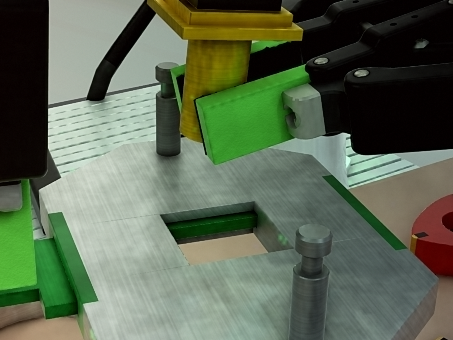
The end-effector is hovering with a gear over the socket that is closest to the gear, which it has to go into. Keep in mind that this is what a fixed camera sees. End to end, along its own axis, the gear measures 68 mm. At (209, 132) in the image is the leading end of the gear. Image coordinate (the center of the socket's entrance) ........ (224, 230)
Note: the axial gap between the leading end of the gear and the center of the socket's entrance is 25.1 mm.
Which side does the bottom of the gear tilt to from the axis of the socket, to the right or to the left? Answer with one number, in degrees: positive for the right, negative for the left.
-5

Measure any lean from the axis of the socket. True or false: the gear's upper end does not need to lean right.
true

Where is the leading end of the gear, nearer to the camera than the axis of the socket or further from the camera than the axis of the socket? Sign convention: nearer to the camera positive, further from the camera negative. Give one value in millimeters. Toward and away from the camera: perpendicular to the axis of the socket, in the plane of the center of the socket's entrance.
-27

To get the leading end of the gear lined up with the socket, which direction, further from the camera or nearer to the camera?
Nearer
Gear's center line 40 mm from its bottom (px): (221, 25)
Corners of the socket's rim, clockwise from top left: (159, 214), (254, 200), (293, 248), (190, 265)
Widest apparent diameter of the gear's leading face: 61 px
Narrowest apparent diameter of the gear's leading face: 22 px
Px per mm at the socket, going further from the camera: 1.4
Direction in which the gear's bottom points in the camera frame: [-0.12, 0.90, 0.43]
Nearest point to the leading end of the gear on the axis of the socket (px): (226, 165)
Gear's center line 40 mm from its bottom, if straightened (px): (211, 25)
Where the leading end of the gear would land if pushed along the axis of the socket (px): (208, 194)
